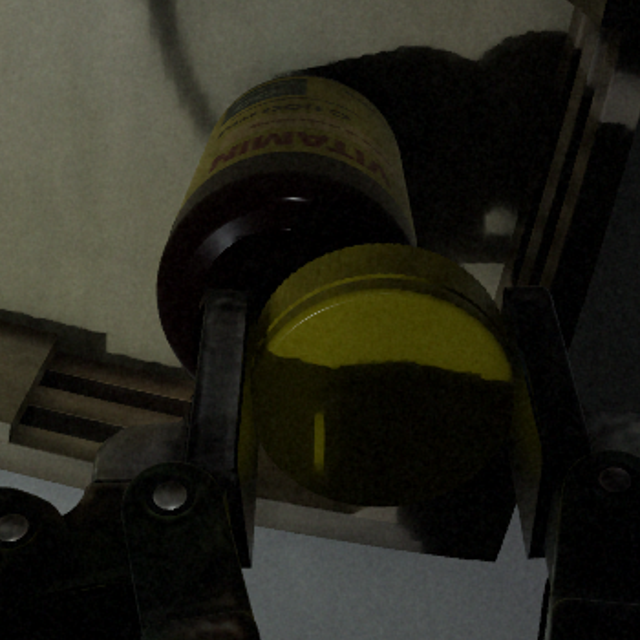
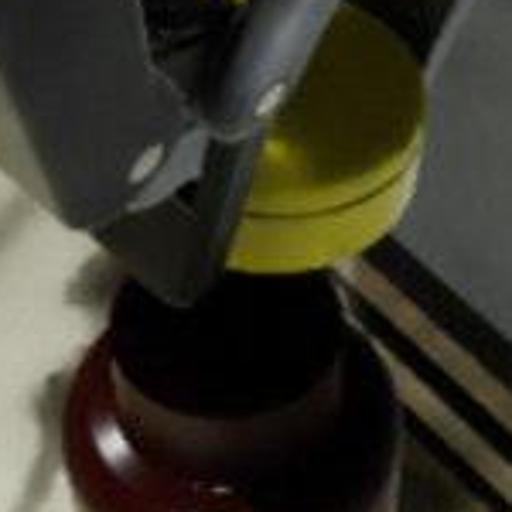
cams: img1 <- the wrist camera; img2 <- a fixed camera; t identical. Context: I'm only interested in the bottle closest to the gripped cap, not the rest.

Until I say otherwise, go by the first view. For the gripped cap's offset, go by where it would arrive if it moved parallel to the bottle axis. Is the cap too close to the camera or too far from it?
Too close
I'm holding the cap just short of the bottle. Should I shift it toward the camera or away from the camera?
I should shift it away from the camera.
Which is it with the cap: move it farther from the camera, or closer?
Move it farther from the camera, 6.5 mm.
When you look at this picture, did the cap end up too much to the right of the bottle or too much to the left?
right
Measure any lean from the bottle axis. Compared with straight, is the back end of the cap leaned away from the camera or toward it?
Away from the camera
